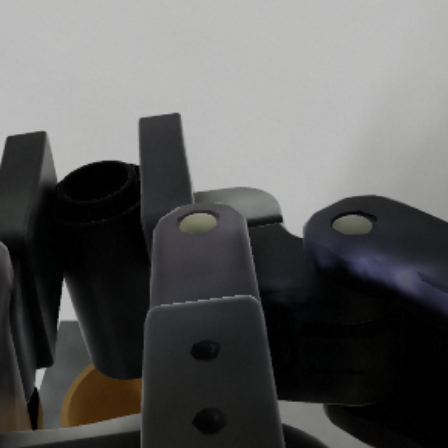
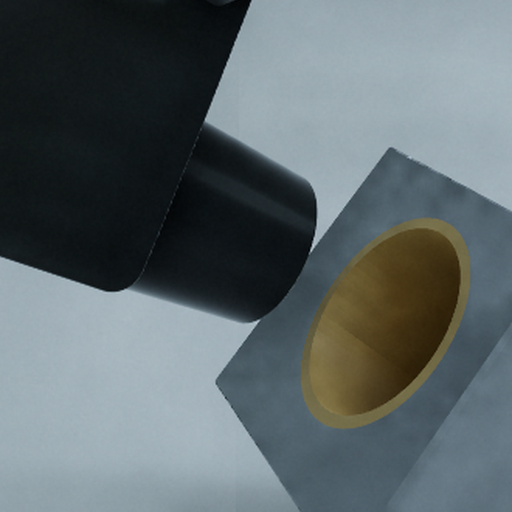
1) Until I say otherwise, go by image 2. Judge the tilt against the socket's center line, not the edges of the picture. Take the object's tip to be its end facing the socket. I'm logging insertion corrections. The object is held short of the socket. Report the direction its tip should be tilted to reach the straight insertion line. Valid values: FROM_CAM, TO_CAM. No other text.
TO_CAM
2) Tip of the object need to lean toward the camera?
Yes
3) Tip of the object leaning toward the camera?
No
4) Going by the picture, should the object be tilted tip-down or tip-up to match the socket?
tip-down
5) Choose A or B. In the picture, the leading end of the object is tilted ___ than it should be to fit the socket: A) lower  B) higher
B
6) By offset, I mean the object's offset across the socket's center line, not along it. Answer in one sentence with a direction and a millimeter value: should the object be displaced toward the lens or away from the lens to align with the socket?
It should be displaced 4.5 mm toward the lens.
